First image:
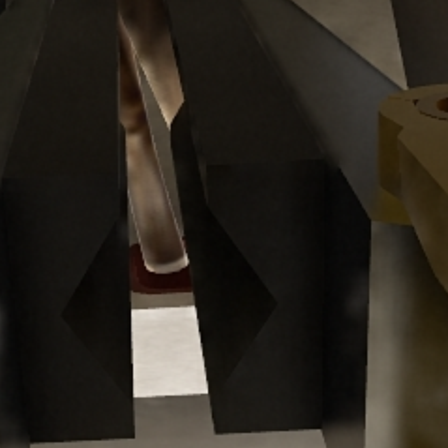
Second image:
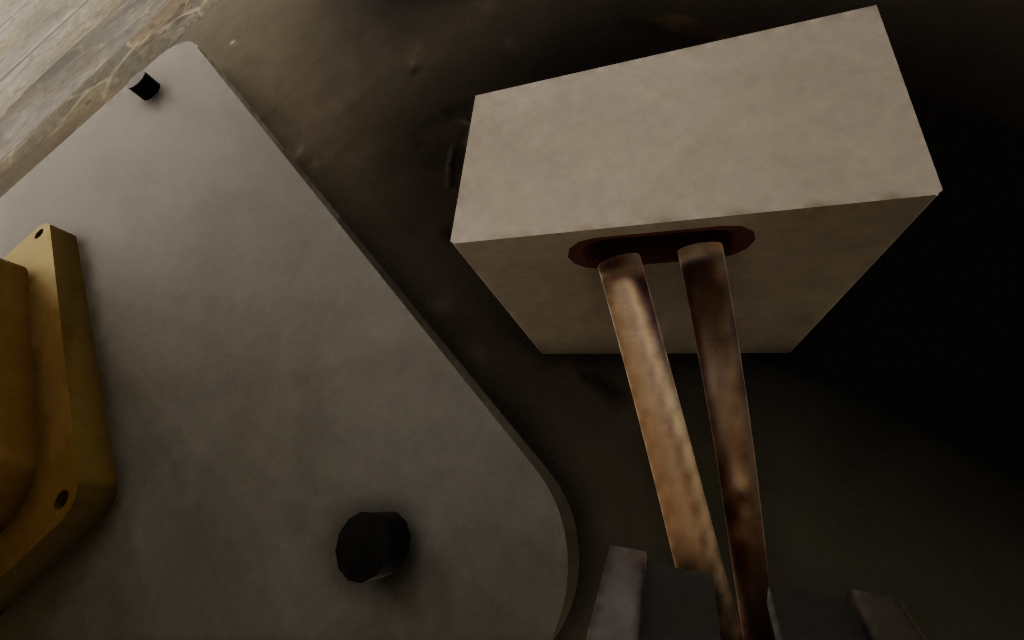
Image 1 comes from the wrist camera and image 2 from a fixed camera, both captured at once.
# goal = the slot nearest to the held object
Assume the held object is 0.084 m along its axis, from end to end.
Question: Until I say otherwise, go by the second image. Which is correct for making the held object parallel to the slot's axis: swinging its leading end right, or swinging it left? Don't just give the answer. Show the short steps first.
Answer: Leading end at (656,251)
50 mm back along its center line: (725,558)
If it were straight, that would be at (668,555)
The difference has a component of 57.6 px right
At about 7.85 px/mm, that's 57.6 / 7.85 = 7.3 mm
Its rear end leans asin(7.3 / 50) = 8° that way, so its leading end points left
Answer: Right
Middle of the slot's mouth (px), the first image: (211,261)
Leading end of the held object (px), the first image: (209,260)
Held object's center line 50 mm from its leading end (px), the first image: (146,85)
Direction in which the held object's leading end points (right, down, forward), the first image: [0.25, 0.49, 0.83]
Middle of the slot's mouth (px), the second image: (654,249)
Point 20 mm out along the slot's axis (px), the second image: (658,350)
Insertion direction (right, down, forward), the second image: [0.09, -0.93, 0.36]
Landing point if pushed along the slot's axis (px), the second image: (656,248)
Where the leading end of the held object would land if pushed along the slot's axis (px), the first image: (209,262)

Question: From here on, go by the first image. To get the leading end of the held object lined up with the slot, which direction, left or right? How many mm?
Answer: Right, 0.3 mm
